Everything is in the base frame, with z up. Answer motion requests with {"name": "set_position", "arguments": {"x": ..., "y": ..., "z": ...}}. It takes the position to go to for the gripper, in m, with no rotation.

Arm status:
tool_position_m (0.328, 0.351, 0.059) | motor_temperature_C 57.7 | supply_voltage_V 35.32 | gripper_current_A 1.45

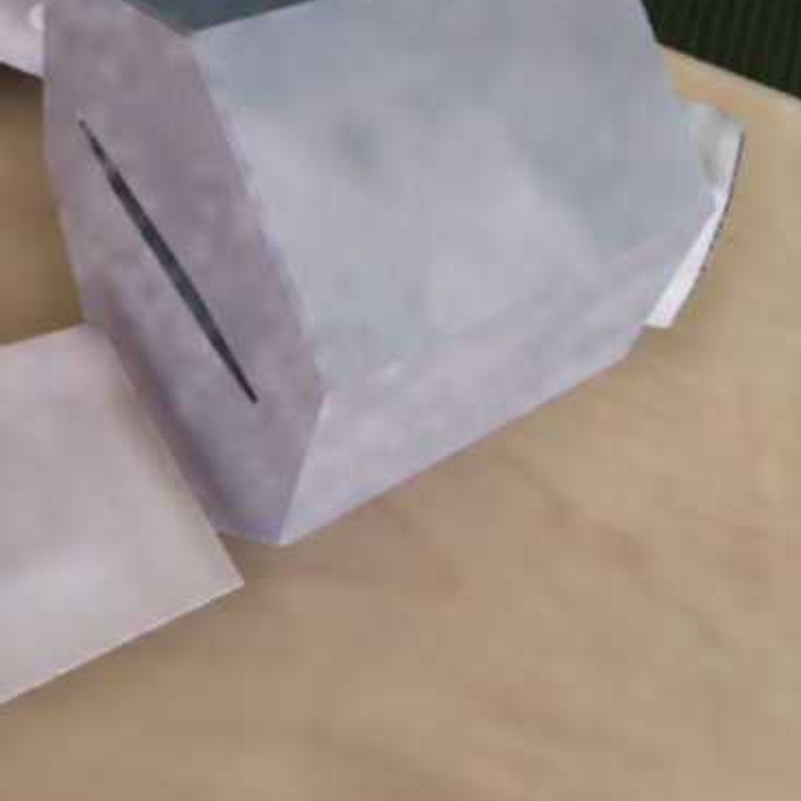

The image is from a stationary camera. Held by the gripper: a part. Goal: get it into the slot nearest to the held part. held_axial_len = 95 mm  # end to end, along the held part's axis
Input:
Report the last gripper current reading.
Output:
1.45 A

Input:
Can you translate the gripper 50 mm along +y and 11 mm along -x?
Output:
{"name": "set_position", "arguments": {"x": 0.317, "y": 0.401, "z": 0.059}}
